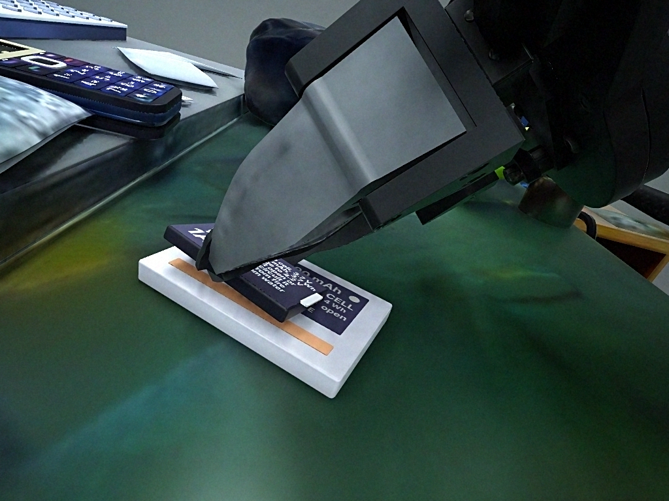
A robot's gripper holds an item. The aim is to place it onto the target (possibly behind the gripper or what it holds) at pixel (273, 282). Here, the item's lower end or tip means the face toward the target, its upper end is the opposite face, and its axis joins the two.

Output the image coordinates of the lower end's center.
(247, 271)
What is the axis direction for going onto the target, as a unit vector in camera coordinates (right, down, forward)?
[-0.26, 0.85, 0.46]
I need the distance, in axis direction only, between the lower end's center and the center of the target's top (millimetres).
7.3 mm
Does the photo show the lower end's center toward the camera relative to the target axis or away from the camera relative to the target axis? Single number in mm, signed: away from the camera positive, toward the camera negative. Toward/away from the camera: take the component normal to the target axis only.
-6.3
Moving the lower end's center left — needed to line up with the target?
No
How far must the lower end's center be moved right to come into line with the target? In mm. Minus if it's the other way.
+10.3
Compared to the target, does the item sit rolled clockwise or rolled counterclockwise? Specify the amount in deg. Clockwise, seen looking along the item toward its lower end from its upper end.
Clockwise, 1°
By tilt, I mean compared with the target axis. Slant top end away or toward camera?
toward
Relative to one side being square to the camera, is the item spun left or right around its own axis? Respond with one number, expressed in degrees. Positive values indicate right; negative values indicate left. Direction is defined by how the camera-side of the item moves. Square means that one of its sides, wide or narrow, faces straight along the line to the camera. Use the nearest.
-27
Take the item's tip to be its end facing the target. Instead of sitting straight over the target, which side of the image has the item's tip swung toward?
Left
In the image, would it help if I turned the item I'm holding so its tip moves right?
Yes
